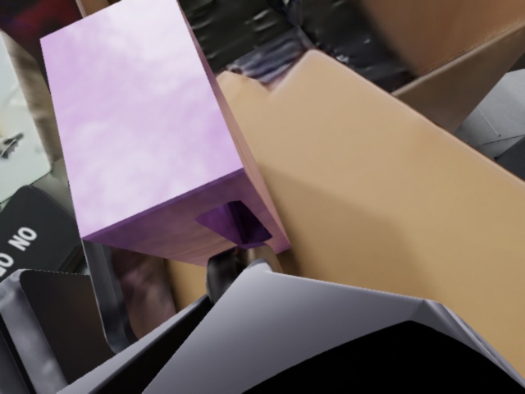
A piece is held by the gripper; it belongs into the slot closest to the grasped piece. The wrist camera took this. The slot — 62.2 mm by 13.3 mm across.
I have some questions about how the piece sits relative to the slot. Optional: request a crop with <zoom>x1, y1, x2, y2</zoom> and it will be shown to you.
<zoom>120, 140, 310, 330</zoom>
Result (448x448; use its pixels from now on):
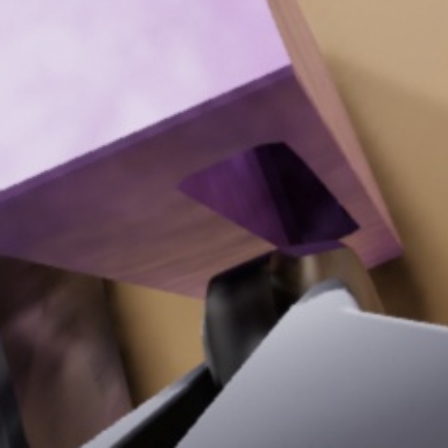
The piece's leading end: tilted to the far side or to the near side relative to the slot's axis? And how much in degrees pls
9° to the near side
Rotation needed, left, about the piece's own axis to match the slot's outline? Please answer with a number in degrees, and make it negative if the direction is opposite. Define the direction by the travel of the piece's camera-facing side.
-4
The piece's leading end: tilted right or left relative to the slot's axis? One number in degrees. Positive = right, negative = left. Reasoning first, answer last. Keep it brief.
Leading end at (285, 253)
10 mm back along its center line: (312, 319)
If it were straight, that would be at (310, 320)
The difference has a component of 2.5 px right
At about 7.25 px/mm, that's 2.5 / 7.25 = 0.3 mm
Its rear end leans asin(0.3 / 10) = 2° that way, so its leading end points left
Final answer: -2
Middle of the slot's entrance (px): (290, 212)
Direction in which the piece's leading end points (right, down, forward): [-0.39, -0.91, 0.16]
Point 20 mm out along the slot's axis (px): (341, 349)
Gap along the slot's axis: 4.8 mm
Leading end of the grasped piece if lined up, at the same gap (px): (302, 244)
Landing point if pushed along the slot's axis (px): (274, 222)
